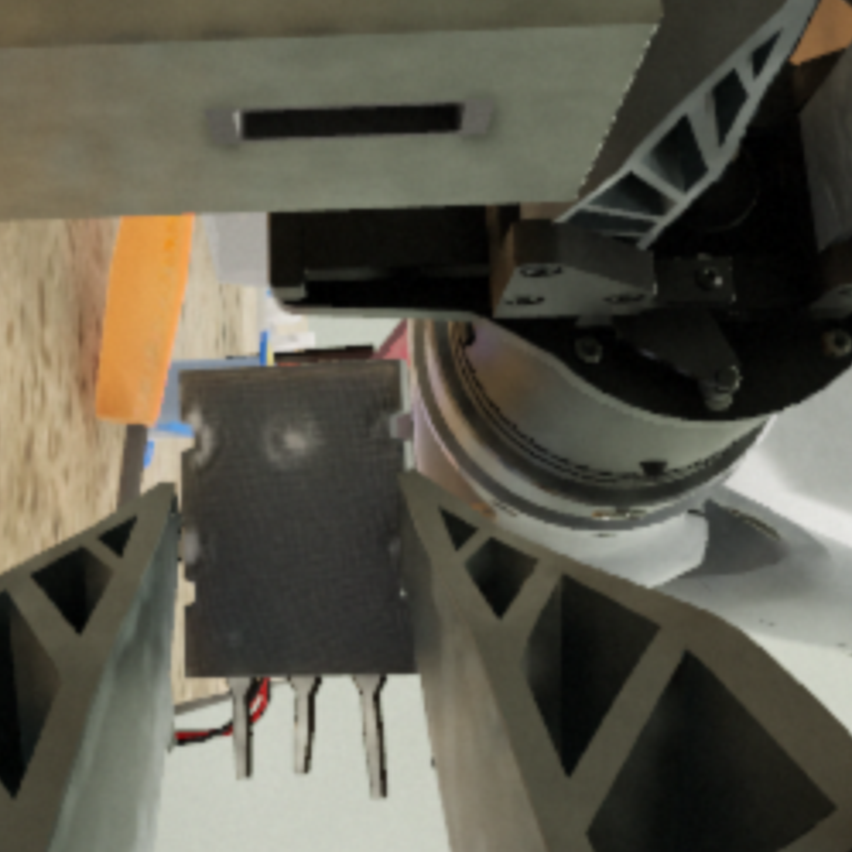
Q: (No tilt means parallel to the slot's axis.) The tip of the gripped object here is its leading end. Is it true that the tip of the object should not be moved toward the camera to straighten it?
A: Yes

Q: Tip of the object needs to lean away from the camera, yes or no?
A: Yes

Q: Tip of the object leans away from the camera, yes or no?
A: No

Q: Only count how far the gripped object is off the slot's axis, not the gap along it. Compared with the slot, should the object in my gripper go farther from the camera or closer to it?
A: It should go farther from the camera.

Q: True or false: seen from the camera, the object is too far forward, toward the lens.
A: True

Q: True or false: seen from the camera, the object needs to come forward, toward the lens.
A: False

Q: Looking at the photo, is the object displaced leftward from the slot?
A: Yes

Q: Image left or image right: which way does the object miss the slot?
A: Image left
